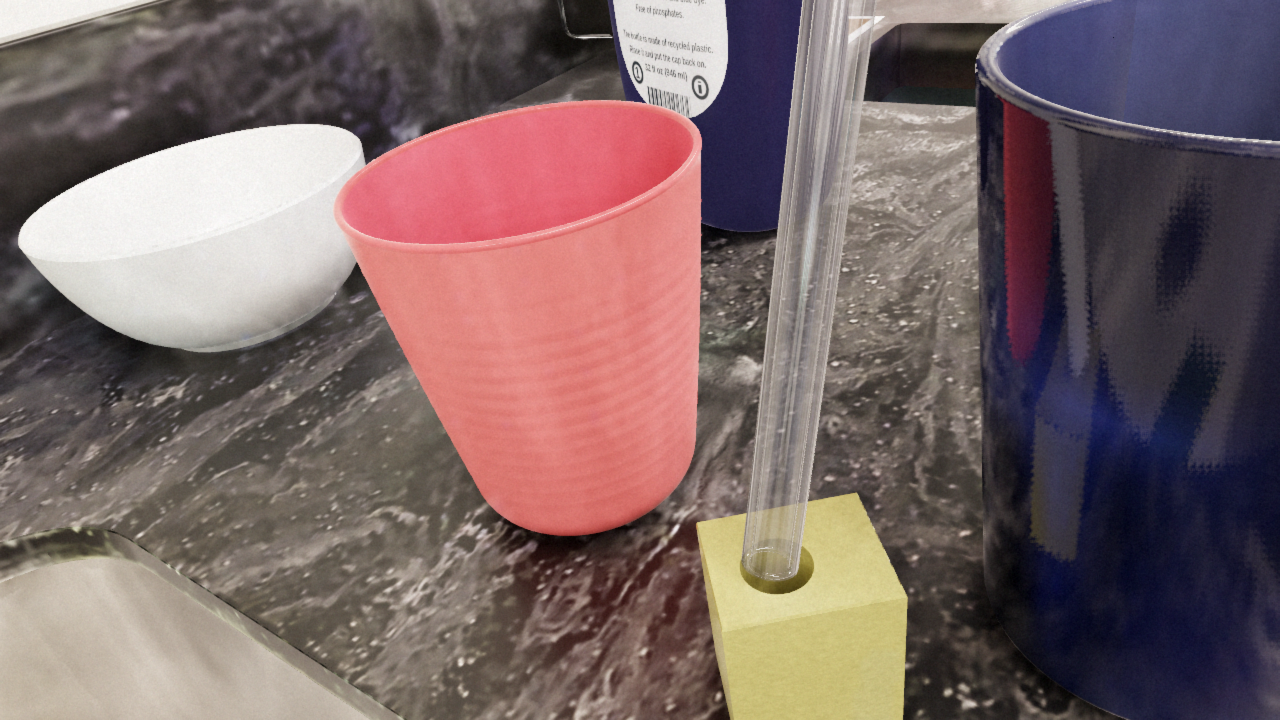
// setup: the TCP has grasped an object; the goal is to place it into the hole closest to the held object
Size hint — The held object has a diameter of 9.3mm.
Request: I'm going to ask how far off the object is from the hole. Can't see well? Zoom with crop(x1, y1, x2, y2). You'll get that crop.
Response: crop(670, 420, 940, 690)
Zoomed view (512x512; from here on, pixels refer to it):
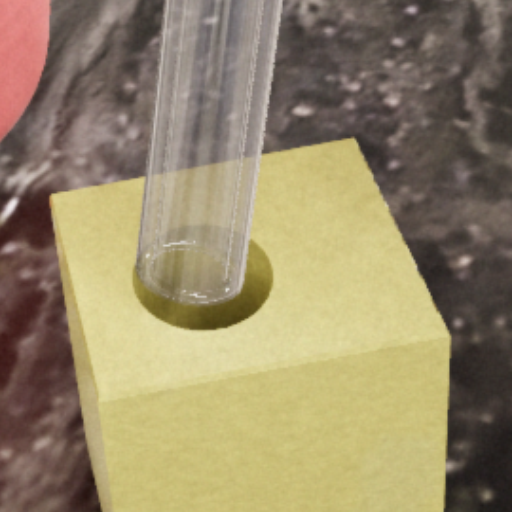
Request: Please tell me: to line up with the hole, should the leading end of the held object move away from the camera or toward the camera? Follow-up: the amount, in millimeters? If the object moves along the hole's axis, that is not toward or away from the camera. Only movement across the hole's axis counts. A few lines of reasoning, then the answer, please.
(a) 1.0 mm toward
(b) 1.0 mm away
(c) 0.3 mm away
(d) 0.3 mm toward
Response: Leading end at [189, 273], hole at [202, 275]
Gap along the axis ≈ 1.5 mm
Pushed straight in, it lands at [190, 285]
Its miss has a component of 9.2 px toward the camera
Scale that way ≈ 8.77 px/mm
Offset = 9.2 / 8.77 = 1.0 mm
=> b
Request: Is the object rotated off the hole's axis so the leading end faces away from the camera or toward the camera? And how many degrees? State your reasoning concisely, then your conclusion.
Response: Leading end at [189, 273]
10 mm back along its center line: [201, 173]
If it were straight, that would be at [181, 190]
The difference has a component of 19.1 px away from the camera
At about 8.54 px/mm, that's 19.1 / 8.54 = 2.2 mm
Its top leans asin(2.2 / 10) = 13° that way, so its leading end points toward the camera
=> 13 deg toward
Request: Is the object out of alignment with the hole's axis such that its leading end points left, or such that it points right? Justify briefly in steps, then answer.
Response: Leading end at [189, 273]
10 mm back along its center line: [201, 173]
If it were straight, that would be at [181, 190]
The difference has a component of 21.4 px right
At about 12.08 px/mm, that's 21.4 / 12.08 = 1.8 mm
Its top leans asin(1.8 / 10) = 10° that way, so its leading end points left
=> left
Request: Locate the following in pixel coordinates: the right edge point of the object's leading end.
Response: [243, 278]
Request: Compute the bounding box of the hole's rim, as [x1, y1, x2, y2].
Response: [132, 224, 272, 330]
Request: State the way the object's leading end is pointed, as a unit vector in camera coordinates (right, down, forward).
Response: [-0.05, 0.93, 0.36]
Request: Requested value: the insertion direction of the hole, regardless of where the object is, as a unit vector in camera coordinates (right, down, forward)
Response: [0.15, 0.82, 0.55]
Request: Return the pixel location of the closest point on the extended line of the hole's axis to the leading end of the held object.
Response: [201, 263]
